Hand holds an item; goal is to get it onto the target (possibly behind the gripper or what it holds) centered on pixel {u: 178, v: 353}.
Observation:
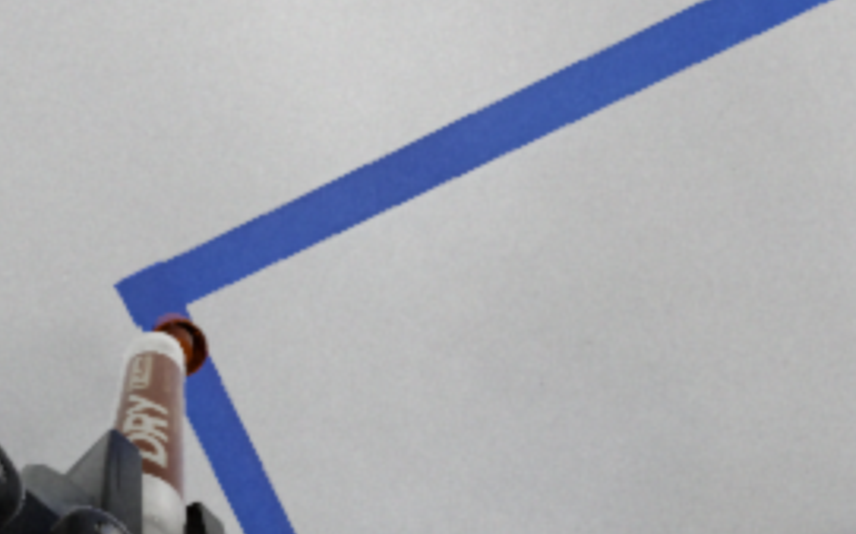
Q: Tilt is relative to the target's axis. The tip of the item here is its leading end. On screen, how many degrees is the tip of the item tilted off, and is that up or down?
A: 6°, up

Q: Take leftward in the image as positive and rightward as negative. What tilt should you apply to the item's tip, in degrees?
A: 4°

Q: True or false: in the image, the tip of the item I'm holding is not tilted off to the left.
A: True

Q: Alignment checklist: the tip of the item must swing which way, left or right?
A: left

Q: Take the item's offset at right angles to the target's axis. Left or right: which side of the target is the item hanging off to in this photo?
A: left
